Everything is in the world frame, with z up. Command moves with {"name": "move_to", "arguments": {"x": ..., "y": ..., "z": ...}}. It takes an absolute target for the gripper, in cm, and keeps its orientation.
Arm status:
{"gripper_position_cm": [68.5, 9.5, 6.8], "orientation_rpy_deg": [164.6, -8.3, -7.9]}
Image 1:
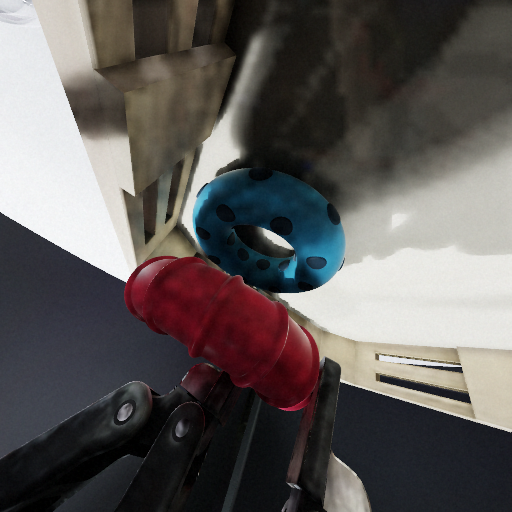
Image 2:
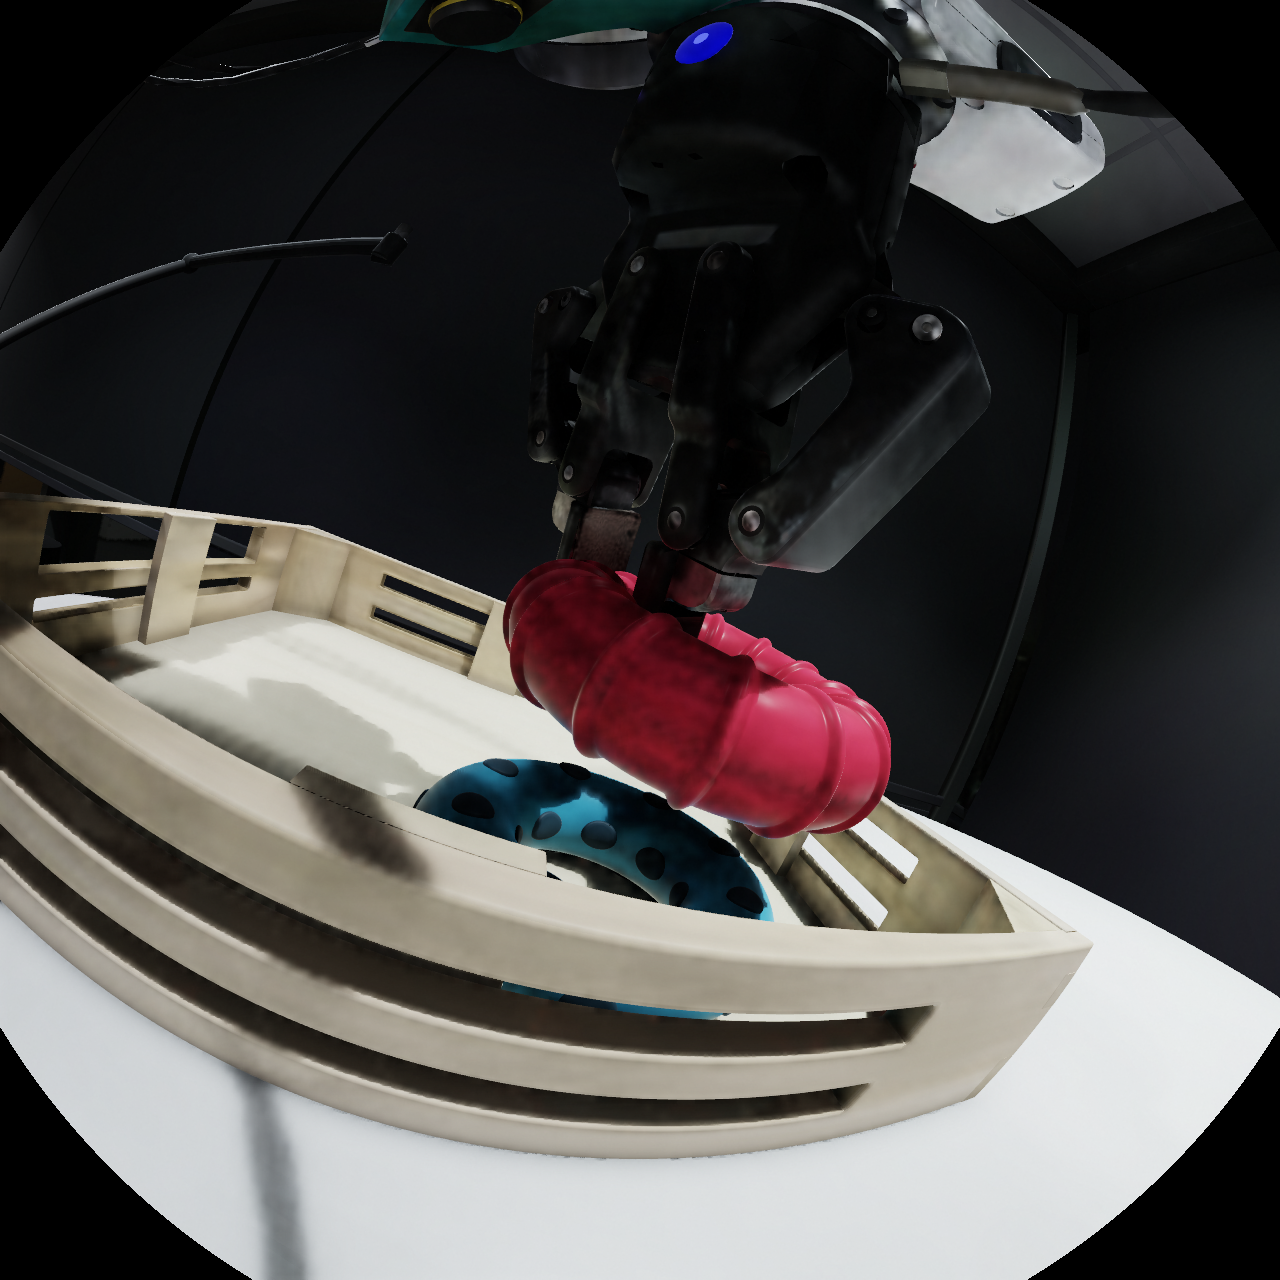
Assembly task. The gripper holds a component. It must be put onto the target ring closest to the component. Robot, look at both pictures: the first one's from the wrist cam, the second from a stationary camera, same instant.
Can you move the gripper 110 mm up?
{"name": "move_to", "arguments": {"x": 68.5, "y": 9.5, "z": 17.8}}
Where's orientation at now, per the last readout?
[164.6, -8.3, -7.9]
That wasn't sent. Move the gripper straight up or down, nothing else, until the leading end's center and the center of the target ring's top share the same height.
{"name": "move_to", "arguments": {"x": 68.5, "y": 9.5, "z": 4.1}}
